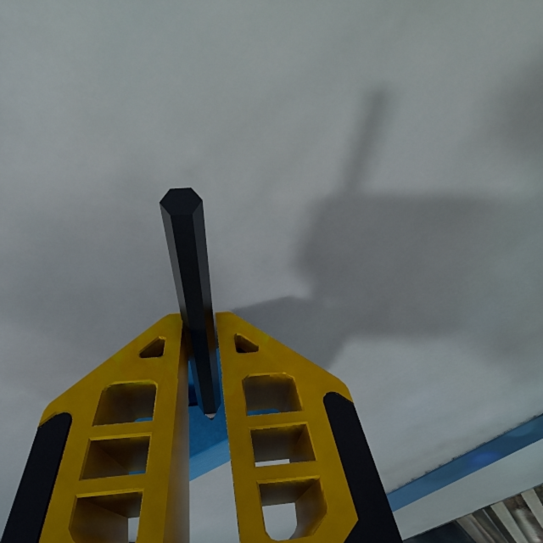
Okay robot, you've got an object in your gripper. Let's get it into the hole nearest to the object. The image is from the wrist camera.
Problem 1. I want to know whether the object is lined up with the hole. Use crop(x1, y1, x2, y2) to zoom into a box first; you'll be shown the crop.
crop(150, 340, 300, 490)
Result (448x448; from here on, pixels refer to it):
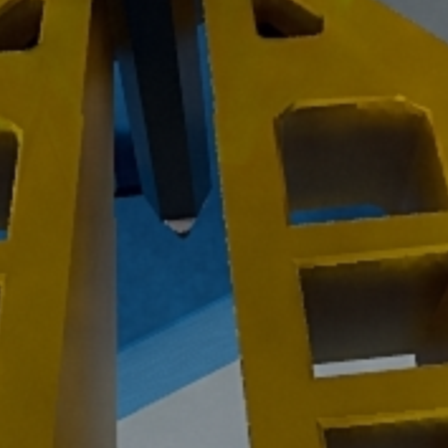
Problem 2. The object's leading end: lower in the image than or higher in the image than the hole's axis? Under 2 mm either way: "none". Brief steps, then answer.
Leading end at (183, 234), hole at (126, 160)
Gap along the axis ≈ 5.4 mm
Pushed straight in, it lands at (184, 245)
Its miss has a component of 84.0 px toward the bottom of the picture
Scale that way ≈ 8.44 px/mm
Offset = 84.0 / 8.44 = 10.0 mm
Answer: lower
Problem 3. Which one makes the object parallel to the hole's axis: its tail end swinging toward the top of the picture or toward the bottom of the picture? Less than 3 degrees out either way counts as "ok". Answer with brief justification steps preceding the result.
Leading end at (183, 234)
50 mm back along its center line: (154, 30)
If it were straight, that would be at (171, 94)
The difference has a component of 65.1 px toward the top of the picture
At about 11.09 px/mm, that's 65.1 / 11.09 = 5.9 mm
Its tail end leans asin(5.9 / 50) = 7° that way, so its leading end points toward the bottom of the picture
Answer: down
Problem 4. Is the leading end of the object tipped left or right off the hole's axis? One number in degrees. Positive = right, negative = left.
2
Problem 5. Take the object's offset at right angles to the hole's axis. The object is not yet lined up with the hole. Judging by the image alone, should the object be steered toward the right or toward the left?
Toward the left
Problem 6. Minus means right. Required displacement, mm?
7.5 mm
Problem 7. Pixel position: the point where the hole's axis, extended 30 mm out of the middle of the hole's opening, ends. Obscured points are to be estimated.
(111, 77)
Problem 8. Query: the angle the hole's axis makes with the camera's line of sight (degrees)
16 degrees
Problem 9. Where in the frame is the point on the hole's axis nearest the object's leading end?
(124, 147)
